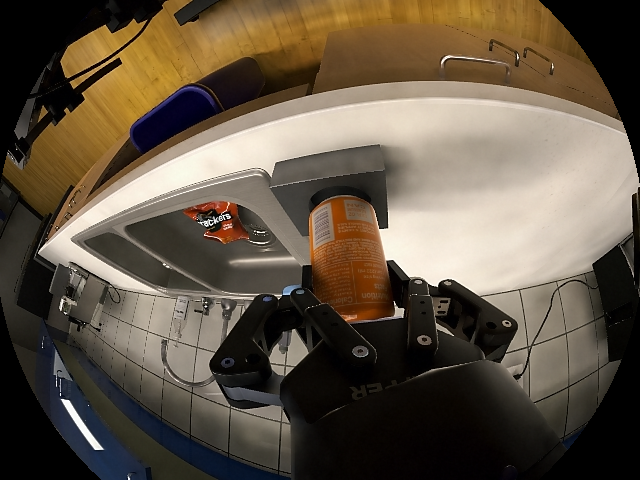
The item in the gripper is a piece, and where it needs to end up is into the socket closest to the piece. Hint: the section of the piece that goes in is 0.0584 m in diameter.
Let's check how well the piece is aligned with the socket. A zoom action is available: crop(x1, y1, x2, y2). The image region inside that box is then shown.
crop(190, 90, 420, 320)
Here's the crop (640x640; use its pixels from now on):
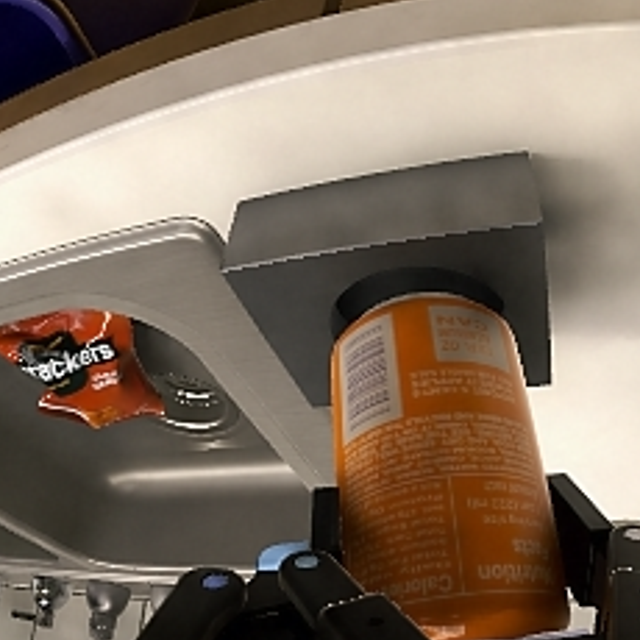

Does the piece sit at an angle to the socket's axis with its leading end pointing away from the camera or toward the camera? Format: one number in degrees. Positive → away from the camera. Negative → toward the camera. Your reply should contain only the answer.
1

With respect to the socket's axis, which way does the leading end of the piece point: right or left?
Left

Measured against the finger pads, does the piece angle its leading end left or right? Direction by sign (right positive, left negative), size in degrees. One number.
0
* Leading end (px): [421, 341]
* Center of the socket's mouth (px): [419, 328]
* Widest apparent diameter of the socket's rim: 180 px
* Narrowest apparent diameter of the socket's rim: 112 px
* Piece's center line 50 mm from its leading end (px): [440, 483]
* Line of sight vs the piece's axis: 53 degrees
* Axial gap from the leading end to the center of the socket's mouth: 5.4 mm
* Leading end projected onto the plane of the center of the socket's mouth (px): [421, 327]
